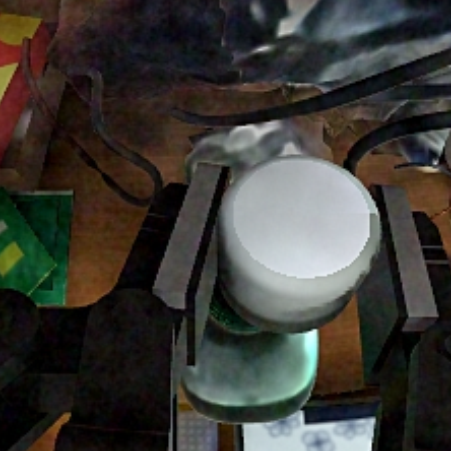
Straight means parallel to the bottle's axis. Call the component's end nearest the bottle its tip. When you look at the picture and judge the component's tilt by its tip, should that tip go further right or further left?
The tip should go further right.

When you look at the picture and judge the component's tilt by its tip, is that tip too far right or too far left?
The tip is too far left.

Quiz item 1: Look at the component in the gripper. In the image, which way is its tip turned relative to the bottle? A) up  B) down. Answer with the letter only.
B

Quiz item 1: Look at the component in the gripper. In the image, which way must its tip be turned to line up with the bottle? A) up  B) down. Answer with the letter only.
A

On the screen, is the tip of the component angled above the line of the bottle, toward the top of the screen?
No

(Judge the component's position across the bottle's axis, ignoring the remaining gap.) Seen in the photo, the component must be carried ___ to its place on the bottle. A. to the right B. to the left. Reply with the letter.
B
